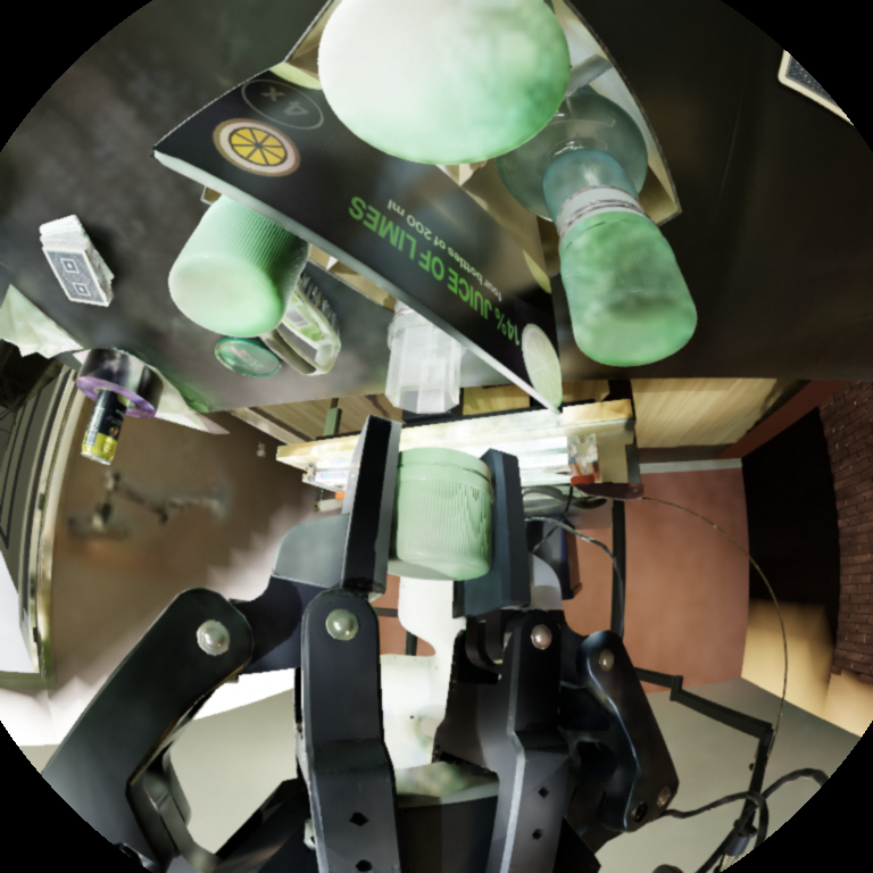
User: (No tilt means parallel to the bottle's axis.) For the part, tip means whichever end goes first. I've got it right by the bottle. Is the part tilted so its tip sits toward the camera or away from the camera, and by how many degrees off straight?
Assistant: Tip away from the camera, 13°
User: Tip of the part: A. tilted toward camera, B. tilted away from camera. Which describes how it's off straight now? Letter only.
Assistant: B
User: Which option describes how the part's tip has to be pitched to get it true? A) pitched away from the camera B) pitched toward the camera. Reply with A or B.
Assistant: B
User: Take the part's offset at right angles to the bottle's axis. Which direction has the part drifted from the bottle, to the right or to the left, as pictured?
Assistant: It has drifted to the right.
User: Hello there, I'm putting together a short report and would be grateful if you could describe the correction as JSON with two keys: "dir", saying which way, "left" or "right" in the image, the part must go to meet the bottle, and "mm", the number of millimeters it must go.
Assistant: {"dir": "left", "mm": 5}
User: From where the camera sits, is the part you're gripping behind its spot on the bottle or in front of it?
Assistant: In front
